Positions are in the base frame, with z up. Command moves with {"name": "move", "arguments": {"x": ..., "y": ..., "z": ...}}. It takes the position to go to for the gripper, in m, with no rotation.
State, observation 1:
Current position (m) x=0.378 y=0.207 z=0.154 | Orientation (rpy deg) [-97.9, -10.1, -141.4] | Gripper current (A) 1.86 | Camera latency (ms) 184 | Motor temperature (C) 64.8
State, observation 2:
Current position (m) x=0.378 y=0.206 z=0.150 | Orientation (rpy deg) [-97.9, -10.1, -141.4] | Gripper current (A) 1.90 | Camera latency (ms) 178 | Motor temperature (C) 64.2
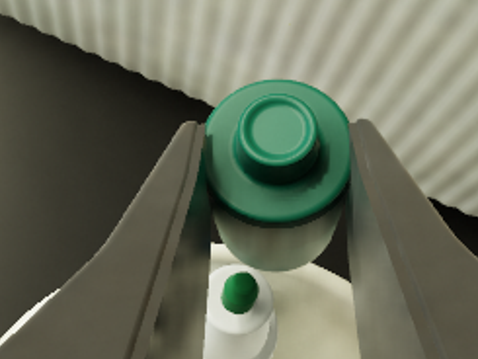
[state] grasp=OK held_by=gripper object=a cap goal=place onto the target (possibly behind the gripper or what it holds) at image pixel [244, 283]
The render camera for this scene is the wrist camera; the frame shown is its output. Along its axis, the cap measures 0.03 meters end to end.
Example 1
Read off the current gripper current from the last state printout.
1.90 A

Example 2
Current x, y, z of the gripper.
x=0.378 y=0.206 z=0.150

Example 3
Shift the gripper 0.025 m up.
{"name": "move", "arguments": {"x": 0.378, "y": 0.206, "z": 0.175}}

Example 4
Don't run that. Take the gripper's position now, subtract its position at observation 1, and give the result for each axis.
x=0.000 y=-0.001 z=-0.004
